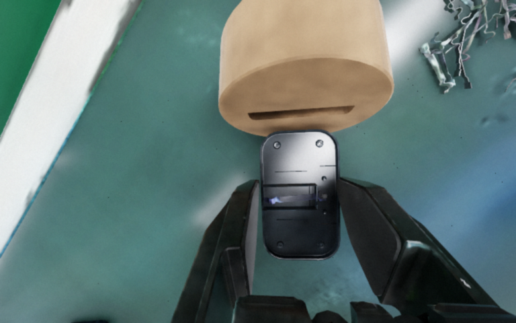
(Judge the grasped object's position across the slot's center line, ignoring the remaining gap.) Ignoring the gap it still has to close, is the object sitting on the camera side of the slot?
No
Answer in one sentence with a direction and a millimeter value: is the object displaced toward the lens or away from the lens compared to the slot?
It is displaced 16.1 mm away from the lens.
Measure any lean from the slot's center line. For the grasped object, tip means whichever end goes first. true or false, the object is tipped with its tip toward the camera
true
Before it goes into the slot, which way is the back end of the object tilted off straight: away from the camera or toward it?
The back end is tilted 16° away from the camera.
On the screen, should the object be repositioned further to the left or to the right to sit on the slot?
It should be repositioned further to the right.
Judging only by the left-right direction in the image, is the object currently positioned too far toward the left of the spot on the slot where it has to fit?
Yes
